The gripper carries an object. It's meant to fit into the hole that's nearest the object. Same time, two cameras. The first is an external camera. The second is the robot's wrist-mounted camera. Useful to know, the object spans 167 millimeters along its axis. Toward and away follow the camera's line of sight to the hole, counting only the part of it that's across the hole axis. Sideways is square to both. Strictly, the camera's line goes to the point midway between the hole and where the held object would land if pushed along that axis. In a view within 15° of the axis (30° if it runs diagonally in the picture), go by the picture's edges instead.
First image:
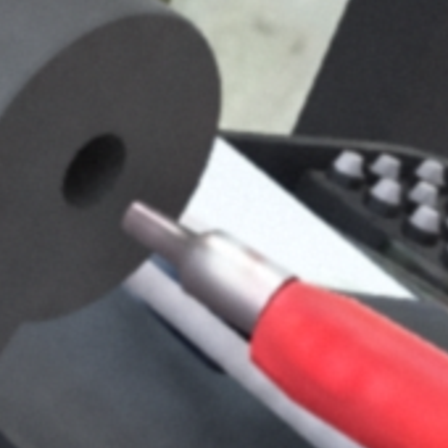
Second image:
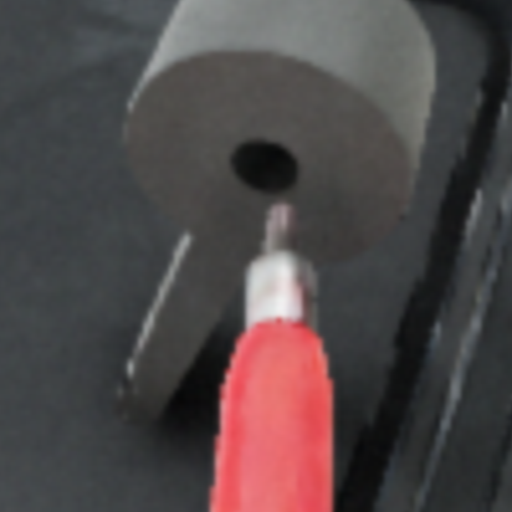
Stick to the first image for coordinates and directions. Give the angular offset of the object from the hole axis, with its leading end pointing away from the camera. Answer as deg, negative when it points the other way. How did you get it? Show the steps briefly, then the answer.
If it were straight, the object would be seen about 55° from end-on
It's seen about 66° from end-on
Its rear end leans 66 - 55 = 11° further from the camera, so its leading end points nearer to the camera
=> -11
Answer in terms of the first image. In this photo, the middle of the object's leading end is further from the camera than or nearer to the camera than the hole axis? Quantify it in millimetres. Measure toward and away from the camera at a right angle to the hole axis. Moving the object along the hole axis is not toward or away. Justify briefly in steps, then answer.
The first image: leading end at x=131, y=215, hole at x=94, y=171
The second image: leading end at x=283, y=212, hole at x=265, y=167
Let g be the gap along the axis, d the offset away from the first image's camera, and s the offset downward in the first image
s ≈ 1.3 mm
In the first image it looks 5.1 mm out along the axis: 0.81 g + 0.59 d = 5.1
In the second image it looks 3.4 mm across the axis (right is positive): 0.98 d - 0.21 s = 3.4
Solving: g = 3.6 mm, d = 3.7 mm
=> Further, 3.7 mm
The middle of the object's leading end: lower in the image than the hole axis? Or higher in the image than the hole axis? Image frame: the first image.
Lower
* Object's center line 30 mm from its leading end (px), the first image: x=402, y=379
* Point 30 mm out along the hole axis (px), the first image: x=329, y=339
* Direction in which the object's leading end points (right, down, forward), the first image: [-0.80, -0.48, 0.36]
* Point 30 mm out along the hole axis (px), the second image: x=190, y=389
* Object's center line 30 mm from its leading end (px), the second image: x=275, y=453
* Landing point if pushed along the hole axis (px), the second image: x=290, y=189
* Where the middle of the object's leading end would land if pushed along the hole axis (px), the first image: x=105, y=196
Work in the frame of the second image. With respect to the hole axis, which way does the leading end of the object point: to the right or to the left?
Left
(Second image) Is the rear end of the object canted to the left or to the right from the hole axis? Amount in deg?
Right, 11°
